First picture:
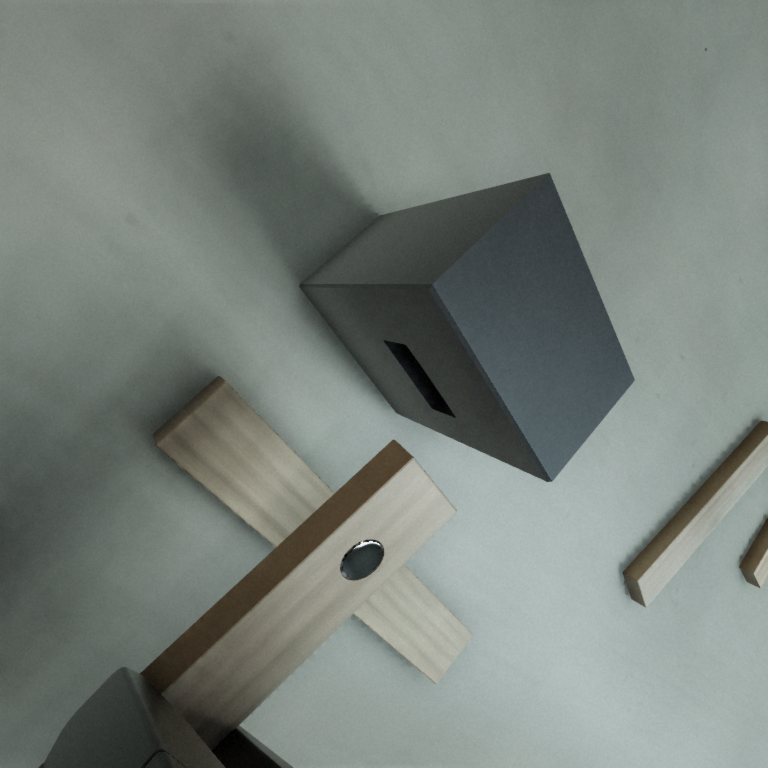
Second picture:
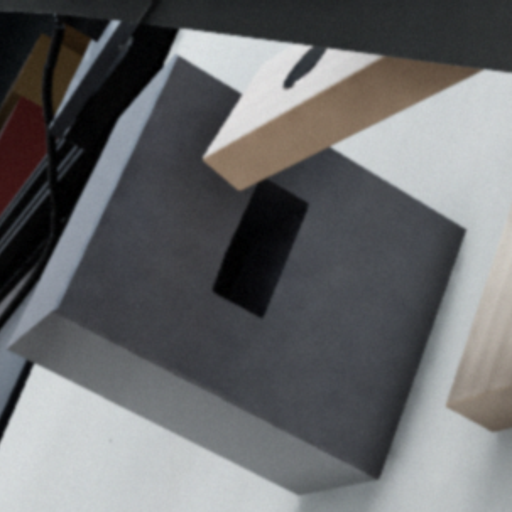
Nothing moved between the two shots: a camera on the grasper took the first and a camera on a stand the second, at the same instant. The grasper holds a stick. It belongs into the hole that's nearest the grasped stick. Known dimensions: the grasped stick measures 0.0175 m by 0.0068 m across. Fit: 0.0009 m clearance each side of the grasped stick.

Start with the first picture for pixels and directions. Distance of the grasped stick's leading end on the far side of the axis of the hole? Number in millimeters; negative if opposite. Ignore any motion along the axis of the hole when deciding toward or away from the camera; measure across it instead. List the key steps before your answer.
The first picture: leading end at (427, 475), hole at (420, 379)
The second picture: leading end at (250, 127), hole at (261, 245)
Let g be the gap along the axis, d the offset away from the first picture's camera, and s the offset to the right in the first picture
s ≈ 12.8 mm
In the first picture it looks 11.1 mm out along the axis: 0.95 g + 0.31 d - 0.02 s = 11.1
In the second picture it looks 7.3 mm out along the axis: 0.48 g + 0.8 d + 0.35 s = 7.3
Solving: g = 13.4 mm, d = -4.5 mm
Final answer: -4.5

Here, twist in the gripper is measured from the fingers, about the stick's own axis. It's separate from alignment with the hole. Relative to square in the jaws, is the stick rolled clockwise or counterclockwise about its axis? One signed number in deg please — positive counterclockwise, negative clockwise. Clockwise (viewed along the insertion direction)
-7

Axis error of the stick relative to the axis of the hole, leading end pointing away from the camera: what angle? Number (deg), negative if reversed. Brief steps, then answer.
If it were straight, the stick would be seen about 80° from end-on
It's seen about 86° from end-on
Its back end leans 86 - 80 = 6° away from the camera, so its leading end points towards the camera
Final answer: -6

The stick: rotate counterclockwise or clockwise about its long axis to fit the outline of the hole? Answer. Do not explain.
counterclockwise
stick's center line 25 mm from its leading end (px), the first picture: (318, 579)
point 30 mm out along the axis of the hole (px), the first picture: (307, 494)
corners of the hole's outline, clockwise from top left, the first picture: (382, 339), (406, 344), (457, 418), (432, 408)
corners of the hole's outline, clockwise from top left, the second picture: (259, 174), (309, 203), (262, 319), (209, 290)
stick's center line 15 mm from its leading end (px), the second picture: (314, 90)
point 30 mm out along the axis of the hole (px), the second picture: (364, 179)
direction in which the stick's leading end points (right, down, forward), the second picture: [-0.53, 0.15, 0.83]
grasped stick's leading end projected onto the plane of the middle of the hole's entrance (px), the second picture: (211, 160)
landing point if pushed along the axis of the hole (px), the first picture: (476, 421)
